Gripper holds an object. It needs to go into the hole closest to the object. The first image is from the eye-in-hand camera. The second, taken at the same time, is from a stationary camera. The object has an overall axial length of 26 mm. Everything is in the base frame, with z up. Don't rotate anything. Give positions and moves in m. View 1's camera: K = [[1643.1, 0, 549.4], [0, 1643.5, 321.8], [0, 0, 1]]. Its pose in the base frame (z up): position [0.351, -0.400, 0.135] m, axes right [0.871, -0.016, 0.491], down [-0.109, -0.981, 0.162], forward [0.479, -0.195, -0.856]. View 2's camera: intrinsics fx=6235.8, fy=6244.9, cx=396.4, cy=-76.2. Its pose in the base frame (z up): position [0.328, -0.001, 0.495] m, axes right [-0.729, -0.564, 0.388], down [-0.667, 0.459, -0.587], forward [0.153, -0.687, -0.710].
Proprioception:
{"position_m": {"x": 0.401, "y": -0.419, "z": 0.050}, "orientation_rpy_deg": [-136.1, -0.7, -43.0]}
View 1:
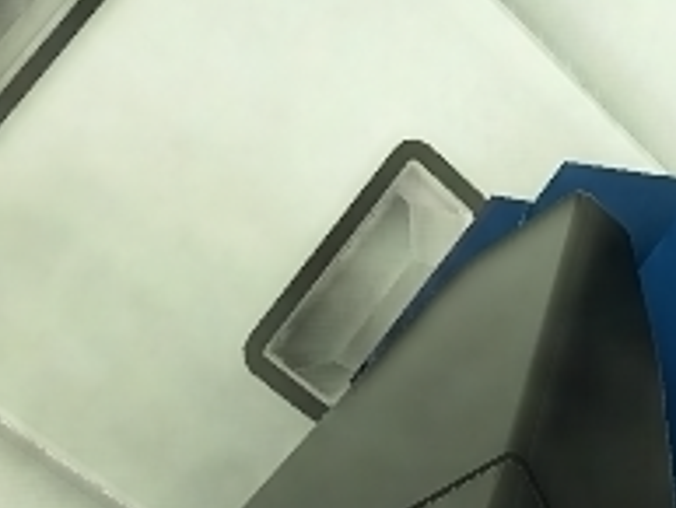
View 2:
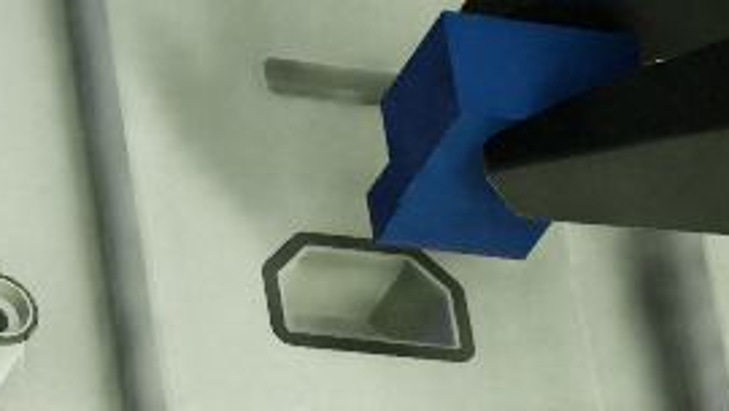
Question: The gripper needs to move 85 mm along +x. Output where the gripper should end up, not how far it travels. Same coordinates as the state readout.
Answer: {"x": 0.486, "y": -0.419, "z": 0.050}
